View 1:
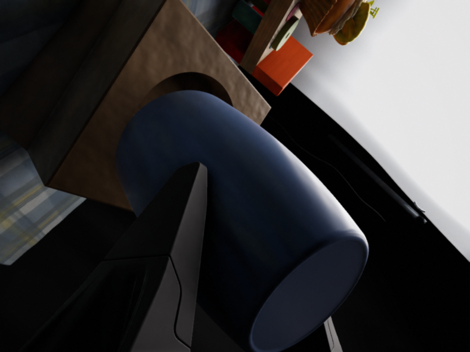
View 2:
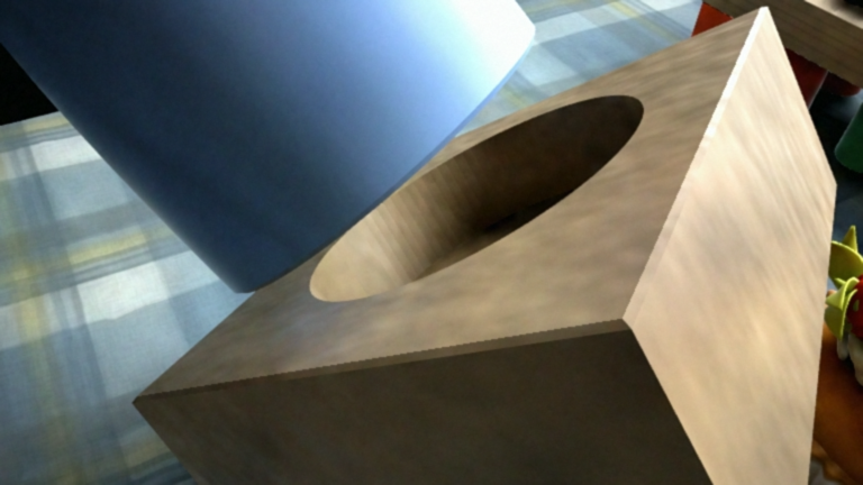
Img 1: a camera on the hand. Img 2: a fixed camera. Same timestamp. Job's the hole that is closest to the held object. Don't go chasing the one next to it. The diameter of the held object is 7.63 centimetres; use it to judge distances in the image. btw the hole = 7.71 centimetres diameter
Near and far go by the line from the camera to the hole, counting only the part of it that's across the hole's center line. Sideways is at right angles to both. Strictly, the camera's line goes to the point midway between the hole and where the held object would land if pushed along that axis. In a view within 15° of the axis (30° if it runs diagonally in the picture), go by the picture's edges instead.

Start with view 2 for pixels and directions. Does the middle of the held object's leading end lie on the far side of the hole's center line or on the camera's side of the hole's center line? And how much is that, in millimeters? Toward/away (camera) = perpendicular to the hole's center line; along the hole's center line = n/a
camera's side, 4.6 mm
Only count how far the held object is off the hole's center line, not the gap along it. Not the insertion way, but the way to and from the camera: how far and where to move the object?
4.6 mm farther from the camera
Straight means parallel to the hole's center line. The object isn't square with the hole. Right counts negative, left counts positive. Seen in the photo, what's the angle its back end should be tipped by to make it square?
-10.0°
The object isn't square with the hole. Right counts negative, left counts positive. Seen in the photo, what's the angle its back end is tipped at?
10.0°
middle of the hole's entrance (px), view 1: (188, 135)
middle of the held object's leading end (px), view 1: (185, 156)
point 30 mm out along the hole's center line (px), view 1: (216, 153)
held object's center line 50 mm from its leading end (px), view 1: (226, 202)
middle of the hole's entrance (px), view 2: (466, 189)
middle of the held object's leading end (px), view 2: (381, 159)
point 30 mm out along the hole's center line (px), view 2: (393, 62)
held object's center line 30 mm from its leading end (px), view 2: (275, 37)
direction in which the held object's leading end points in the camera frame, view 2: [0.64, 0.72, 0.27]
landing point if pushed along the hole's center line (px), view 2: (420, 223)
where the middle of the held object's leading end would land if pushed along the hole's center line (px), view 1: (171, 146)
